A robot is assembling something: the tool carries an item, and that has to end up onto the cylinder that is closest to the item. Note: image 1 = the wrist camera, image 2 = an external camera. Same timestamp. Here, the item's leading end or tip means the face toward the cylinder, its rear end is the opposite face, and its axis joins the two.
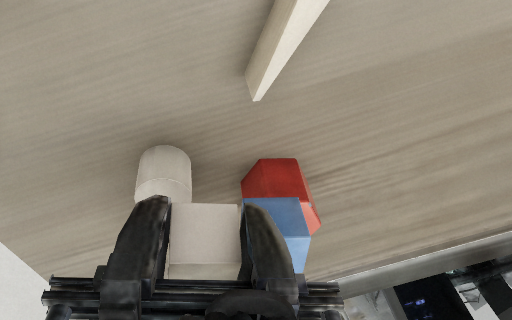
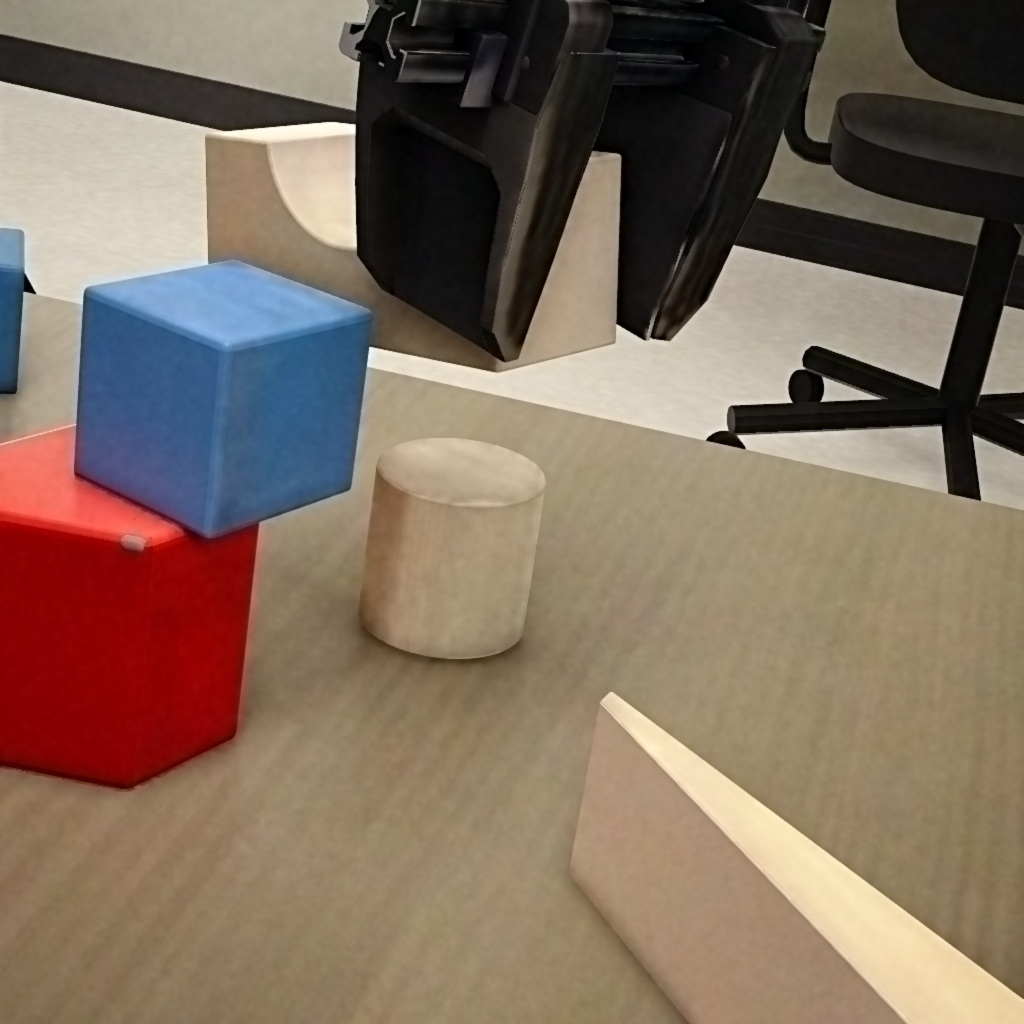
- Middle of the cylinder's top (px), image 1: [163, 199]
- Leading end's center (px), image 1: [199, 240]
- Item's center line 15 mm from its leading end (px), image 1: [199, 268]
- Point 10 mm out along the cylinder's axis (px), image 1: [162, 212]
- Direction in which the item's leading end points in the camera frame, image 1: [-0.10, -0.74, 0.67]
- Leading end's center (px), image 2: [406, 328]
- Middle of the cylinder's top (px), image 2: [461, 469]
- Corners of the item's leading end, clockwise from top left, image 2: [207, 314], [333, 291], [617, 343], [497, 373]
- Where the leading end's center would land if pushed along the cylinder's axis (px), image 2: [385, 490]
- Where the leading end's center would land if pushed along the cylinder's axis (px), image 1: [198, 201]
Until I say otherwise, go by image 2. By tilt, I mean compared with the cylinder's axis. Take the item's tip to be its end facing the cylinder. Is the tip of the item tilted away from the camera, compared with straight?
No
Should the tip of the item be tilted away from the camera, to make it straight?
Yes
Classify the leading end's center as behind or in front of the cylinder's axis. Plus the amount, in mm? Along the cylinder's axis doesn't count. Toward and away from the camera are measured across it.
In front, 13.9 mm
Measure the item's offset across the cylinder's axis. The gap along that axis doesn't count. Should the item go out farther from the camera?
Yes
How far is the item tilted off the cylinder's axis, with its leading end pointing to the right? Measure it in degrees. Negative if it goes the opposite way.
7
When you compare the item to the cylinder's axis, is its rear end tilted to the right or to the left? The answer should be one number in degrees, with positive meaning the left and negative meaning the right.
7
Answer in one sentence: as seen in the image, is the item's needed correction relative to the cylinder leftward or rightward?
Its needed correction is rightward.
